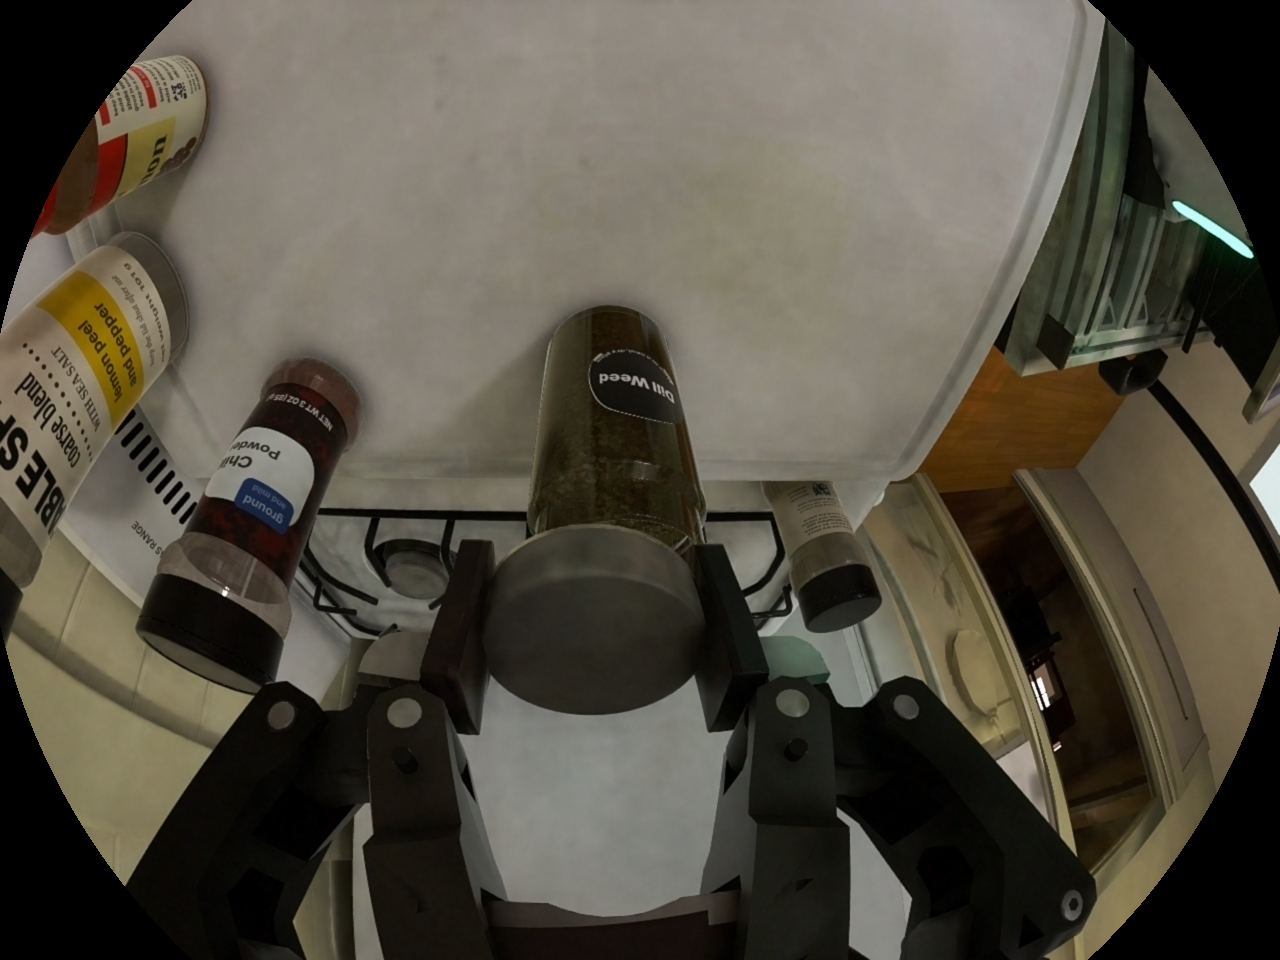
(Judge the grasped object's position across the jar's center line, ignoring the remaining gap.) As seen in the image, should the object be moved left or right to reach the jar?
Right
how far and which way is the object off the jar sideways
7 mm left
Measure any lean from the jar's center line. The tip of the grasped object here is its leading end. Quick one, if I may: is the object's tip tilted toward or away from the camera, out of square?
Away
